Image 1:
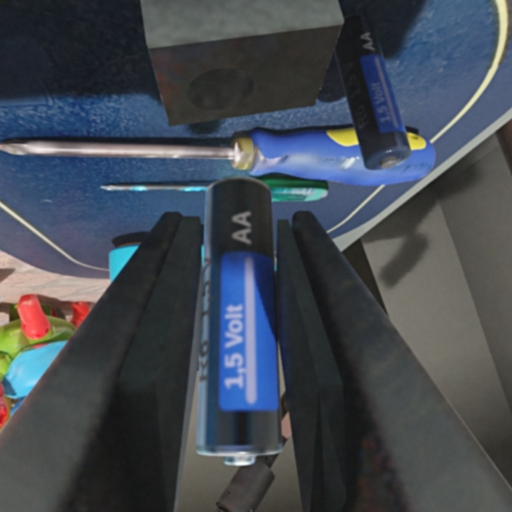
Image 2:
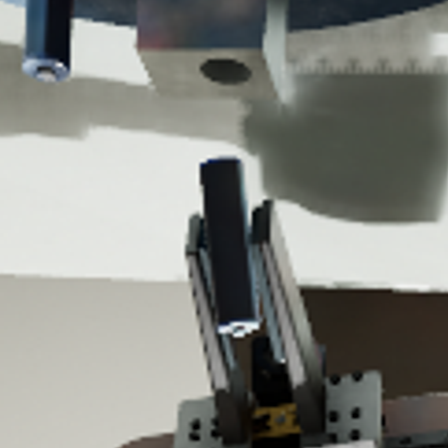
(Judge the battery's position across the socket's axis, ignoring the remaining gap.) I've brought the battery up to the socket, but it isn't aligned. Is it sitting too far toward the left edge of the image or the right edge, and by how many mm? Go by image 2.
The right edge, 1 mm
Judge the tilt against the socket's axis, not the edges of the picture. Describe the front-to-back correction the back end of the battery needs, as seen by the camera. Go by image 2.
Leaning toward the camera
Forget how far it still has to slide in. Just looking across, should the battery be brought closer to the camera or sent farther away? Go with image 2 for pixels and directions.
closer
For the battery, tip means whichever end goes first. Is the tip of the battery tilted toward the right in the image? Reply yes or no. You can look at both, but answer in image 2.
no
